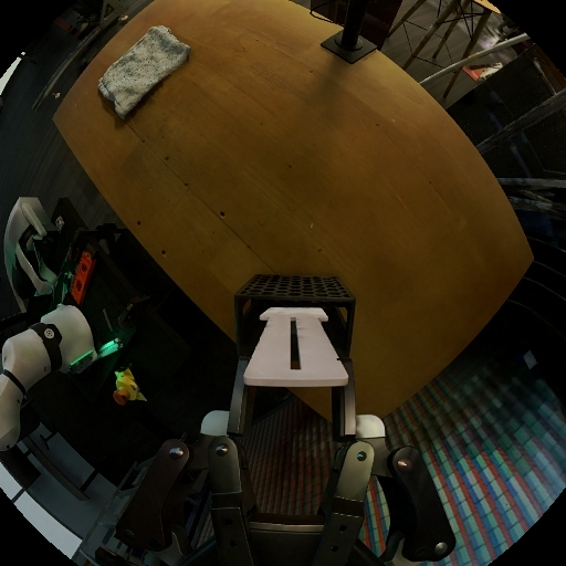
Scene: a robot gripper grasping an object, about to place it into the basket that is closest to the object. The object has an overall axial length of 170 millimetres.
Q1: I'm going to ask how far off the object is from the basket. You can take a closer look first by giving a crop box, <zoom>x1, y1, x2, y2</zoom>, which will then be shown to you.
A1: <zoom>210, 260, 470, 520</zoom>
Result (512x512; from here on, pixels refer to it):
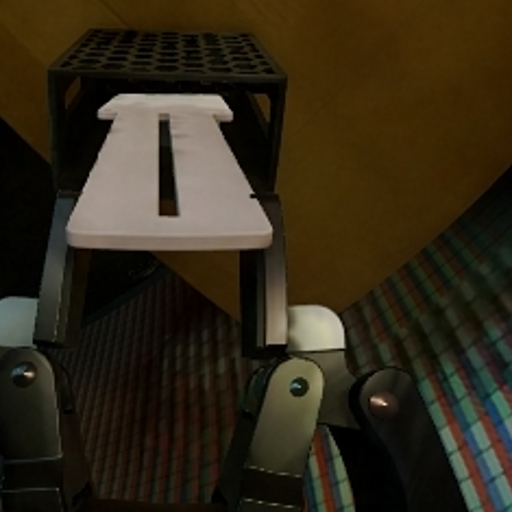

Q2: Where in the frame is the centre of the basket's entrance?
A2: (164, 134)

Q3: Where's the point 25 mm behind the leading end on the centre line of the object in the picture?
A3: (170, 129)

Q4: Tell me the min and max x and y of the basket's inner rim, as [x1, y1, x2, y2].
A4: [54, 75, 279, 186]

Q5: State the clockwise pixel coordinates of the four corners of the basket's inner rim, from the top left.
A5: (54, 75), (279, 82), (268, 186), (59, 178)

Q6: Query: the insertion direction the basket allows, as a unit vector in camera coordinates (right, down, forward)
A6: [0.08, -0.21, 0.98]

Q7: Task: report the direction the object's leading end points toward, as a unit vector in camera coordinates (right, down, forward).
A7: [0.03, -0.04, 1.00]

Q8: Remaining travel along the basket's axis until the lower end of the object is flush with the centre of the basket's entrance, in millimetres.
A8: Can't tell exactly from this far: probably 0 to 17 mm. A closer look would settle it.

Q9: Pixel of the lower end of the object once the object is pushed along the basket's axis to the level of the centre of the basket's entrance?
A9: (169, 117)

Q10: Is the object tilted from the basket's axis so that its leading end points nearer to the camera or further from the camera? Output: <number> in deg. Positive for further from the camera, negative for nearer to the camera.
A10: 10

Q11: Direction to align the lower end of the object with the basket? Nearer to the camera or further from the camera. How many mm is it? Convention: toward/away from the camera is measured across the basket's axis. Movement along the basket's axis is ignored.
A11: 10.6 mm further

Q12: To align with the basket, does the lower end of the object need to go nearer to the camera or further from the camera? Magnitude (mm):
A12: 10.6 mm further
